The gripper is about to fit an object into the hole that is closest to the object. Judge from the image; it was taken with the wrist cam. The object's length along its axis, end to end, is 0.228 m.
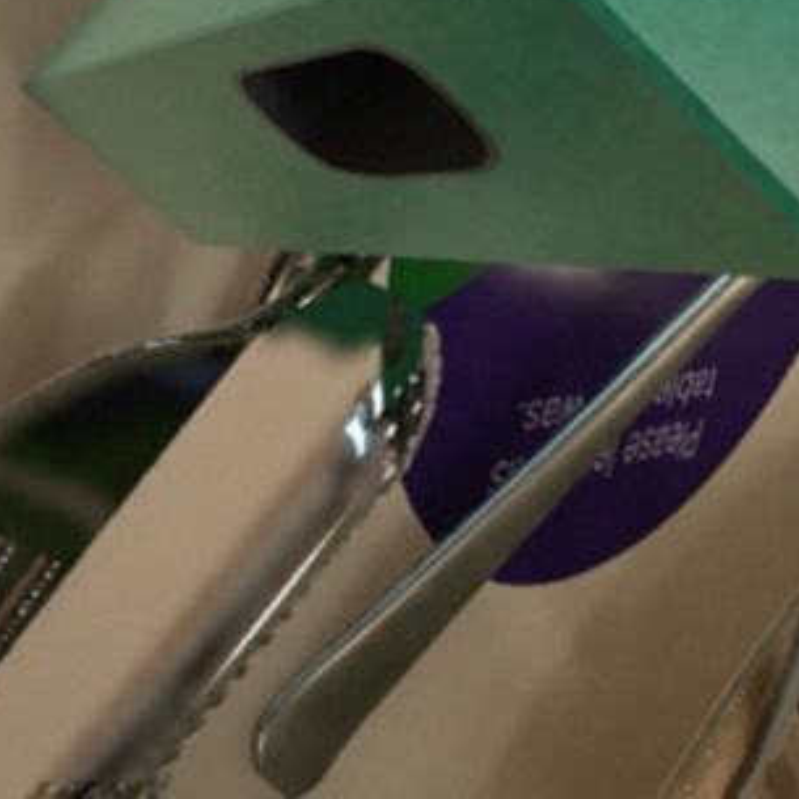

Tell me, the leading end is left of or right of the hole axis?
right
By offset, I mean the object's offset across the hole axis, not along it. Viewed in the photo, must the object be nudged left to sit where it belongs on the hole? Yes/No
Yes
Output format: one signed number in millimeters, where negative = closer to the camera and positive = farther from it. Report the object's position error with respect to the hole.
3
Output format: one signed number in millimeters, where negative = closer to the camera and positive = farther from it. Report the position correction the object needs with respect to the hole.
-3
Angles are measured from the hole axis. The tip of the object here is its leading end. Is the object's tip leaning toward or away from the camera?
It's leaning toward the camera.
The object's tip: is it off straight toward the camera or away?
Toward, by 9°.
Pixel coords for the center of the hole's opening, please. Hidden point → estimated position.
(357, 119)
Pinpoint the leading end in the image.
(402, 303)
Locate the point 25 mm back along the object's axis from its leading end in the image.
(107, 671)
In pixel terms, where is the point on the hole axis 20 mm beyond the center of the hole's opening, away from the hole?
(129, 410)
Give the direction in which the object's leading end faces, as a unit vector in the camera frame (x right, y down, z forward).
[0.64, -0.75, 0.17]
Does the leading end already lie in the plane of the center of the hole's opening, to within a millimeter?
no
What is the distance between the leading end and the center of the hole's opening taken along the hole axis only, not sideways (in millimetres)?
6 mm
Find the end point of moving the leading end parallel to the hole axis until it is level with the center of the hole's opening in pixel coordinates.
(463, 221)
